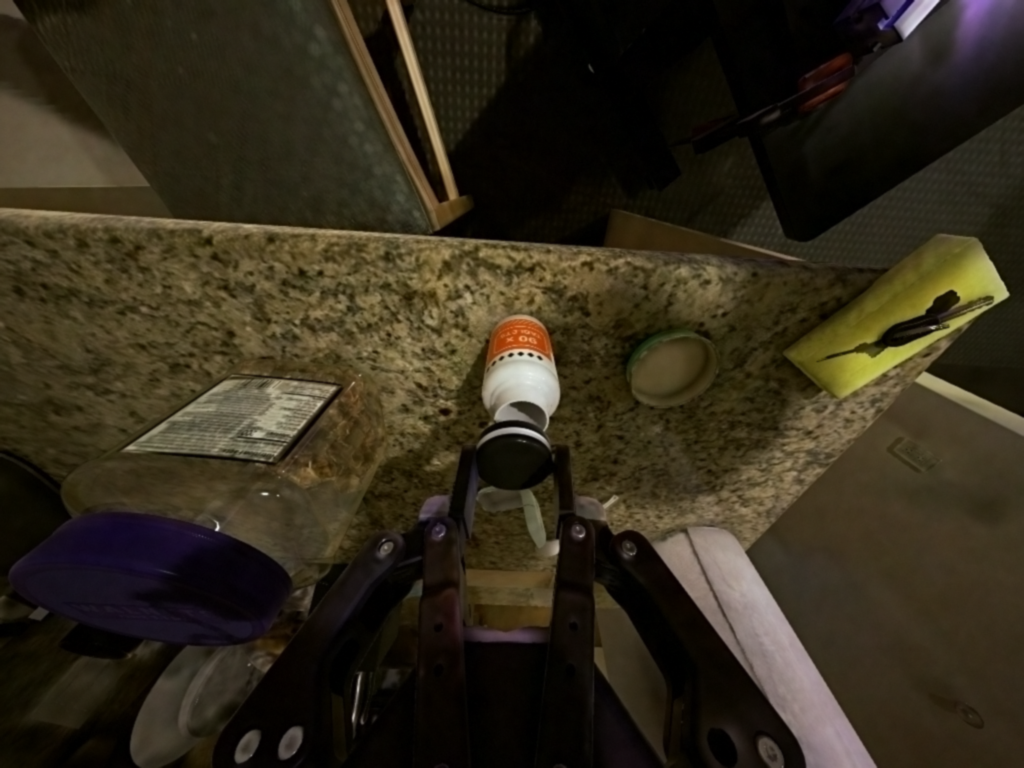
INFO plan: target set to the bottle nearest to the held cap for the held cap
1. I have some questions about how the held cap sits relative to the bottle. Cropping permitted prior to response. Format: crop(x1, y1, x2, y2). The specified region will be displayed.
crop(450, 380, 590, 520)
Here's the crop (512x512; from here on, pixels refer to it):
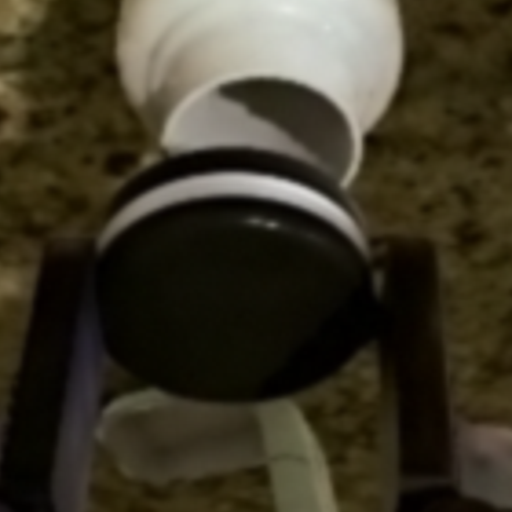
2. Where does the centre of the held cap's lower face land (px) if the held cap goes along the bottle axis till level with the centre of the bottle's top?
[232, 175]
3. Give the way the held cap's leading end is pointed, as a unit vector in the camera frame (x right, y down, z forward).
[0.00, -0.58, 0.82]
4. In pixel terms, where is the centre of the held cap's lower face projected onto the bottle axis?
[263, 220]
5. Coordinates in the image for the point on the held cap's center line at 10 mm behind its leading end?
[231, 298]
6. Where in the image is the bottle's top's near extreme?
[262, 70]
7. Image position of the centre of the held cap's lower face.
[231, 245]
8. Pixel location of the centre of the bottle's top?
[261, 150]
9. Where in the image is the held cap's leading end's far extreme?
[233, 332]
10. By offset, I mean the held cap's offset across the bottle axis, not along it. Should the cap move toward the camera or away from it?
toward
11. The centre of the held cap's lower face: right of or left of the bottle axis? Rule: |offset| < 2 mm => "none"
left
